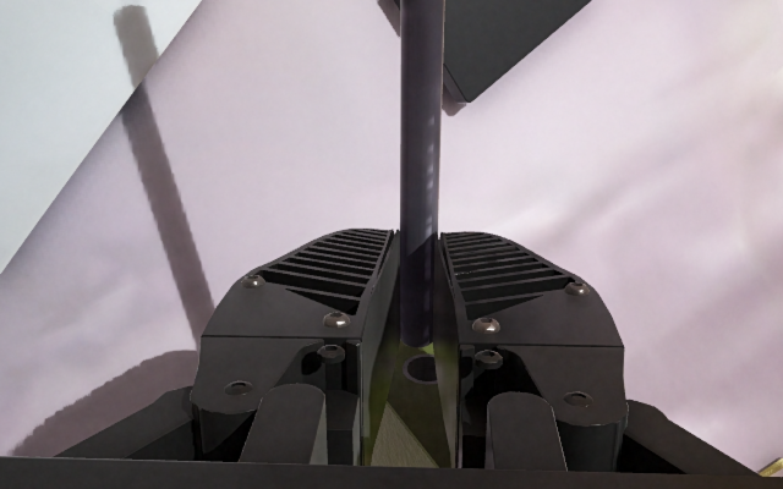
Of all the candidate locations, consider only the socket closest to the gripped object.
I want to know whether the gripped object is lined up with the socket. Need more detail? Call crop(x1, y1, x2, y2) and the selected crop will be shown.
crop(330, 220, 530, 420)
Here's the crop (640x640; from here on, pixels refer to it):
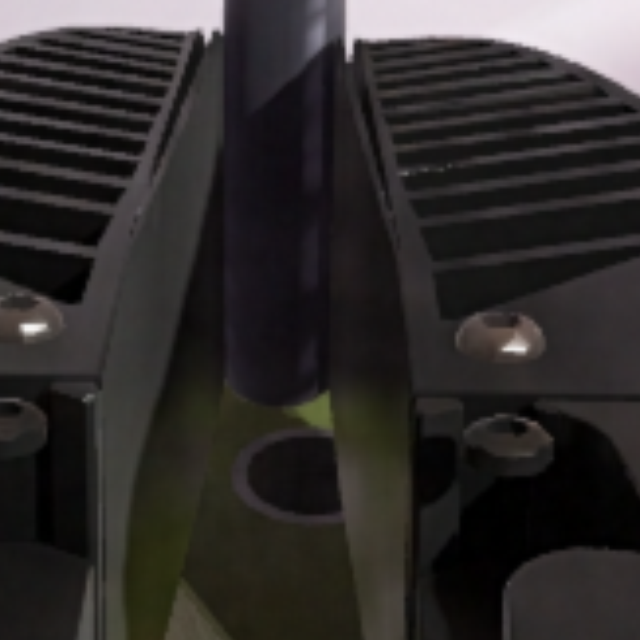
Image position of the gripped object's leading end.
(278, 382)
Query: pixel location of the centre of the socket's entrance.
(312, 474)
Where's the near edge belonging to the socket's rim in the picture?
(312, 515)
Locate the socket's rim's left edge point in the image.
(245, 473)
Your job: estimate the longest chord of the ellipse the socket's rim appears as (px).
132 px
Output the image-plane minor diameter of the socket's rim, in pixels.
79 px
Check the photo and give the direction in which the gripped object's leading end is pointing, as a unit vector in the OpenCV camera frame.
[0.00, 0.89, 0.45]
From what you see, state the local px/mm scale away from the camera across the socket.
8.6
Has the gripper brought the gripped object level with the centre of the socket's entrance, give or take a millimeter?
No
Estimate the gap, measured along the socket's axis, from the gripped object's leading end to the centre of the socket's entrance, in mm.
5.0 mm
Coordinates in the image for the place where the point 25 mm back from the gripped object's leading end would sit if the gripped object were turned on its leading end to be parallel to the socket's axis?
(281, 66)
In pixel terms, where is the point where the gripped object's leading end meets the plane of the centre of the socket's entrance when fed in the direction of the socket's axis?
(277, 440)
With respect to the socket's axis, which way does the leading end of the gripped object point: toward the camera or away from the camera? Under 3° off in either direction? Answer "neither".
neither
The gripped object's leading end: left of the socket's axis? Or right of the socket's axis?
Left
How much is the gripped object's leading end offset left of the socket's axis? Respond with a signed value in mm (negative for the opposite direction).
+2.4
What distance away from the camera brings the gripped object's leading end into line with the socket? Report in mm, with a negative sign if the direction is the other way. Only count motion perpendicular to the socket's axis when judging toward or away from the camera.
-3.9
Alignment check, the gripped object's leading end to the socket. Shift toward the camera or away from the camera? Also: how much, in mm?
Toward, 3.9 mm
